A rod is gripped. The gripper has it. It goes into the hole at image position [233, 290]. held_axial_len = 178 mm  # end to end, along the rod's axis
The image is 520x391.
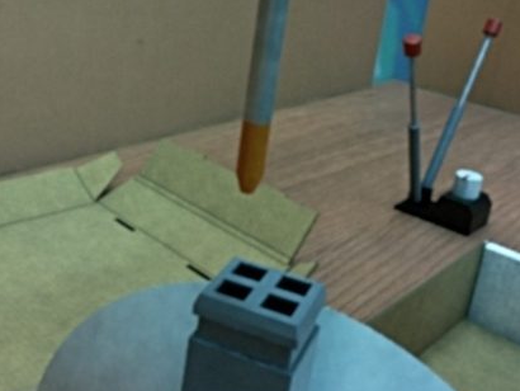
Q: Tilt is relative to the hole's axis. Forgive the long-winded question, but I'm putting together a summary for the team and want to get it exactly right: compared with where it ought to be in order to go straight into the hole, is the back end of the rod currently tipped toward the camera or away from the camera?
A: Away
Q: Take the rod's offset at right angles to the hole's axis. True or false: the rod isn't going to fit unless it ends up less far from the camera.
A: True
